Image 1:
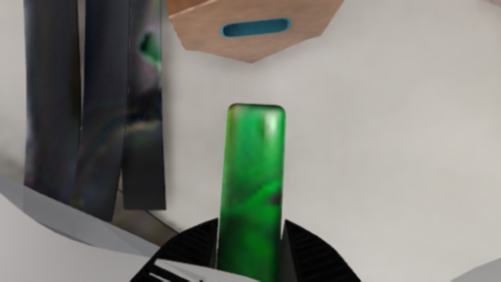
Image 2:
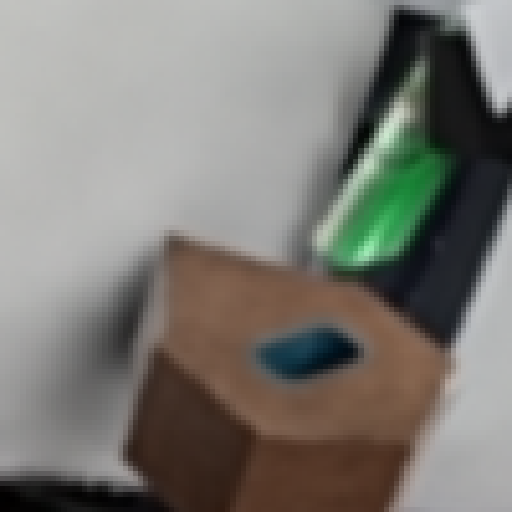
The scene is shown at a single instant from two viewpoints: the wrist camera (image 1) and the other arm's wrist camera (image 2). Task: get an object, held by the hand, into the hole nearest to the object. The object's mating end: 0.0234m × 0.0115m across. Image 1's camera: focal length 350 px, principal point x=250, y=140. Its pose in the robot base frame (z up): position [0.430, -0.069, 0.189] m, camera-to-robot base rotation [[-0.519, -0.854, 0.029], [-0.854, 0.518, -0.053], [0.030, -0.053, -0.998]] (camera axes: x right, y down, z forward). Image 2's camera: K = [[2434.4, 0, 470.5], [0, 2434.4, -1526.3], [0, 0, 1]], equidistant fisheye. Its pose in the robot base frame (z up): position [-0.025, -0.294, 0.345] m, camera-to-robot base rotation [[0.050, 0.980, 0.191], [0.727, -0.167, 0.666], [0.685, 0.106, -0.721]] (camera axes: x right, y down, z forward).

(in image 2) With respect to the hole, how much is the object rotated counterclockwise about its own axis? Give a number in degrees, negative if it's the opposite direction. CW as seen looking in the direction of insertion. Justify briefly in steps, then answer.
Across its leading end, its midline runs from x=336, y=241 to x=366, y=266
Matched to the hole, that would run from x=338, y=241 to x=365, y=267
So it's rolled about 6° counterclockwise
Answer: 6

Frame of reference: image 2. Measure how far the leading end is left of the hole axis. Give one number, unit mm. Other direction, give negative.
-1.8

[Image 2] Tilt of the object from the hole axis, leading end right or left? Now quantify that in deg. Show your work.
Leading end at x=351, y=254
30 mm back along its center line: x=410, y=158
If it were straight, that would be at x=384, y=155
The difference has a component of 25.8 px right
At about 4.56 px/mm, that's 25.8 / 4.56 = 5.7 mm
Its rear end leans asin(5.7 / 30) = 11° that way, so its leading end points left
Answer: Left, 11°

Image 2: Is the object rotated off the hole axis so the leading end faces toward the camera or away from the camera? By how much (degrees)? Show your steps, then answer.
If it were straight, the object would be seen about 55° from end-on
It's seen about 61° from end-on
Its rear end leans 61 - 55 = 6° away from the camera, so its leading end points toward the camera
Answer: Toward, 6°

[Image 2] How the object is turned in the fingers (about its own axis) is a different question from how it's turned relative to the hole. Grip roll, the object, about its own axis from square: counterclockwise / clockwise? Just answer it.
Counterclockwise

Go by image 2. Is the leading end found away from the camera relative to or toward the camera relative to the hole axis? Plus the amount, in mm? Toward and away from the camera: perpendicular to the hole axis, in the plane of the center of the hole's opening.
Away, 2.5 mm

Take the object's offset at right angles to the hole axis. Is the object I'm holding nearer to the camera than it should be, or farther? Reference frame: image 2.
It's farther than it should be.
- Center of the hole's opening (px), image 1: x=255, y=28
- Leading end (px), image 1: x=257, y=105
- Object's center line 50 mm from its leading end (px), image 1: x=247, y=235
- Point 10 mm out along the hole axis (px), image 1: x=258, y=52
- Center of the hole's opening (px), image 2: x=309, y=353
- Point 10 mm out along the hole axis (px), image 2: x=320, y=322
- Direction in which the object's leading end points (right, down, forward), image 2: [-0.44, 0.88, -0.17]
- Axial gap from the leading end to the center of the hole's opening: 30.7 mm
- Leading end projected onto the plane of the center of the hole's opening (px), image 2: x=319, y=349
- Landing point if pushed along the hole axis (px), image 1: x=248, y=29

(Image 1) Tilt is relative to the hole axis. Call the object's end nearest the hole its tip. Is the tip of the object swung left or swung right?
It's swung right.

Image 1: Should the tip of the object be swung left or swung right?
It should be swung left.
